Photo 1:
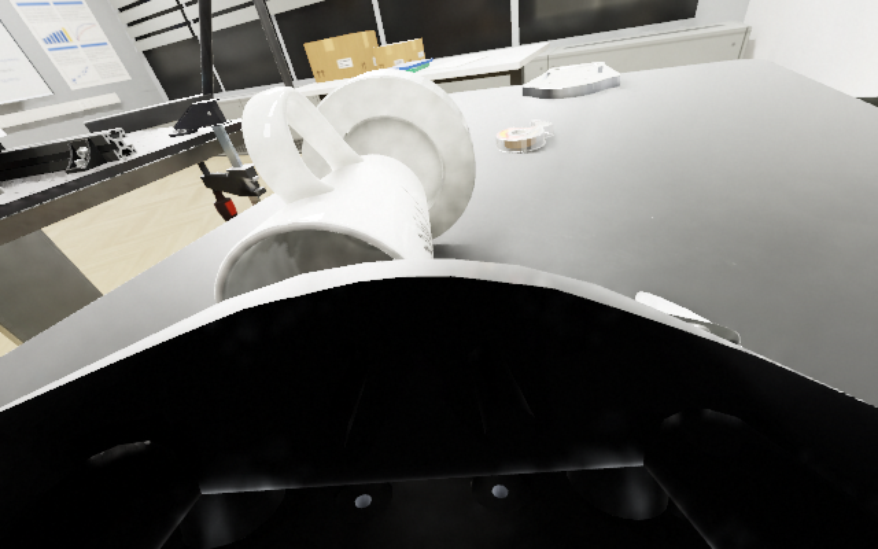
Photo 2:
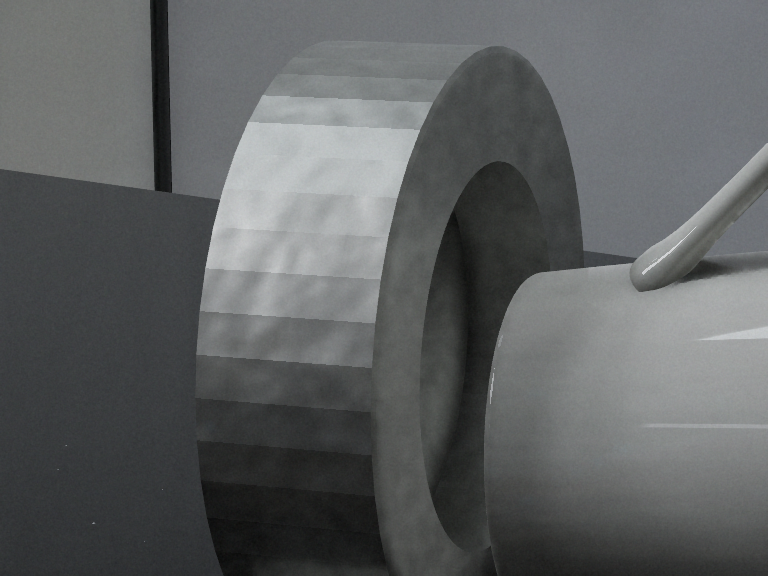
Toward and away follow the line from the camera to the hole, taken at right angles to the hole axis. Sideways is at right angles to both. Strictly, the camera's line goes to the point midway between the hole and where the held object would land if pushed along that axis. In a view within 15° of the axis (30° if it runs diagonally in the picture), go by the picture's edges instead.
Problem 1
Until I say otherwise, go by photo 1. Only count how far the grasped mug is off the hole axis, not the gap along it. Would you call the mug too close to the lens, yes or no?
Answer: No

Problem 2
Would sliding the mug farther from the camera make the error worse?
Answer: Yes

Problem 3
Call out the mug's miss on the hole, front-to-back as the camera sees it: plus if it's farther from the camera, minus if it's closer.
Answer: +19 mm

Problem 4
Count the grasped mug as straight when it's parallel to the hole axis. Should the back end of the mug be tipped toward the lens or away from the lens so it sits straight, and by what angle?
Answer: Away from the lens, 4°

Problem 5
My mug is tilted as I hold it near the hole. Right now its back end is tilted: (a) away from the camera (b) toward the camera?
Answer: b

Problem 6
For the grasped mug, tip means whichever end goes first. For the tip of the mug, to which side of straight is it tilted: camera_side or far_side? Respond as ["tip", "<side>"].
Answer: ["tip", "far_side"]
